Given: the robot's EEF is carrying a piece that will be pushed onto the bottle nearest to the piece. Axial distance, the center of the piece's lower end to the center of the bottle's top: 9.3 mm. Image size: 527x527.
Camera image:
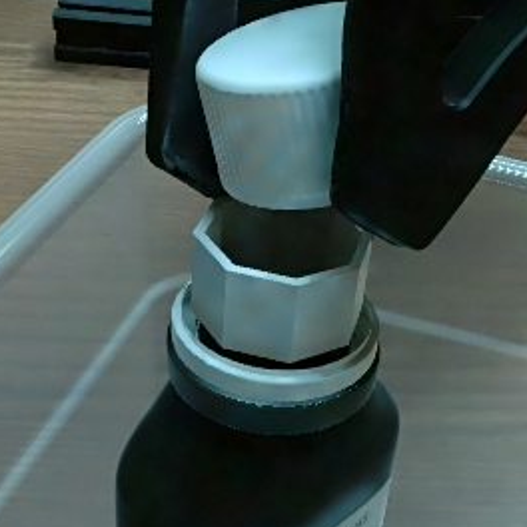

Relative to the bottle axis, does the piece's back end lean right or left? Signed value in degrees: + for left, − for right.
17

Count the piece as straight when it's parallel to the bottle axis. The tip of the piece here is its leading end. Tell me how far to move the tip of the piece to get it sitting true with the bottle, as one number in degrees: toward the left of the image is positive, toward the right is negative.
17°

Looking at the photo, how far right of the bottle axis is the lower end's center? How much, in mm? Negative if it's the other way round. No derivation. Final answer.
4.9

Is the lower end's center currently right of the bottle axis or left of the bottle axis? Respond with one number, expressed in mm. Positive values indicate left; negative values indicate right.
-4.9

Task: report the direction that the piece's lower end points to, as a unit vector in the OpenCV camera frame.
[0.18, 0.80, 0.57]

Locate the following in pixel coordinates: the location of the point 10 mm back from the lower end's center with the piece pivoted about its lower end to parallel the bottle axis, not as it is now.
[338, 85]

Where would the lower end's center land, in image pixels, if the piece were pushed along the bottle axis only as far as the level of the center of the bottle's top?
[322, 216]

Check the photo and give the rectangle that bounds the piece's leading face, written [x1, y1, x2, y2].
[221, 109, 441, 210]

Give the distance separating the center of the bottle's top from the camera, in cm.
14.7 cm

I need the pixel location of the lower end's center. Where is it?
[330, 156]

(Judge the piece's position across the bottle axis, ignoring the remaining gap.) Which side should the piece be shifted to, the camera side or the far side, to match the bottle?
The camera side, 5.2 mm.

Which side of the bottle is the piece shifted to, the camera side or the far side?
The far side, 5.2 mm.

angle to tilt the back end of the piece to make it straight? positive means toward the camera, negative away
+4°

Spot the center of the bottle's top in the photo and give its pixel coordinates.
[284, 232]
